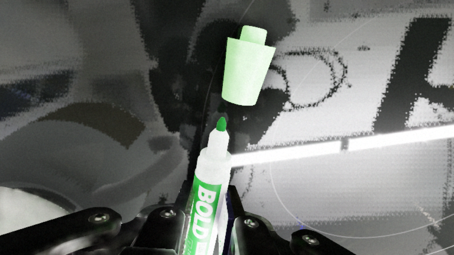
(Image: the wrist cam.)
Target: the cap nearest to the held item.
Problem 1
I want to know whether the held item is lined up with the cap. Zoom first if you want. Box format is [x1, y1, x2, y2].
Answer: [140, 50, 260, 170]
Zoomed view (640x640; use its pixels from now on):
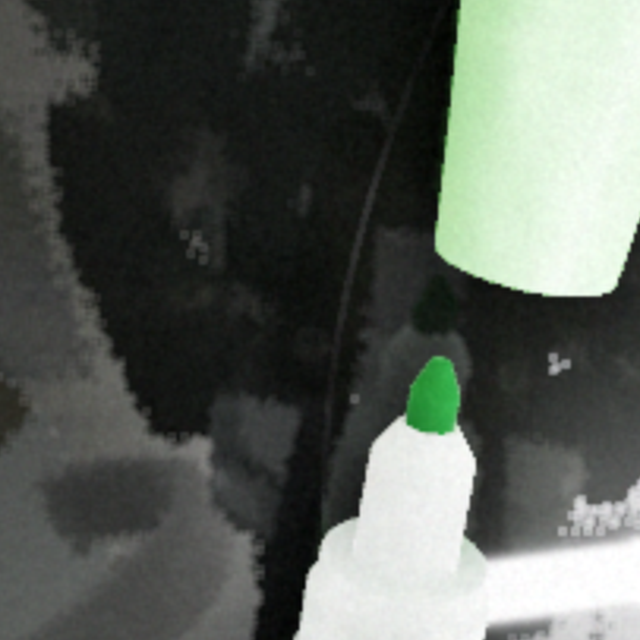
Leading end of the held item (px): [441, 359]
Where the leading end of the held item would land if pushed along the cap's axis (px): [462, 255]

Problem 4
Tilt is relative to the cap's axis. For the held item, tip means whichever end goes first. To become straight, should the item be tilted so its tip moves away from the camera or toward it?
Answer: It should be tilted so its tip moves toward the camera.
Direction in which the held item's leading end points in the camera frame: [0.18, -0.91, -0.36]
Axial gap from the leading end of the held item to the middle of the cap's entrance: 9 mm
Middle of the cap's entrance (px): [525, 262]

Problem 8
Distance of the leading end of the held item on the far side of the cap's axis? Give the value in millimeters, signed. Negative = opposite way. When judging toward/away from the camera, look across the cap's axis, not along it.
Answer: -2
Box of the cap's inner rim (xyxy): [443, 234, 608, 293]
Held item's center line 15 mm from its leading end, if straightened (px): [410, 509]
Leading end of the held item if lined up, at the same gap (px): [502, 362]
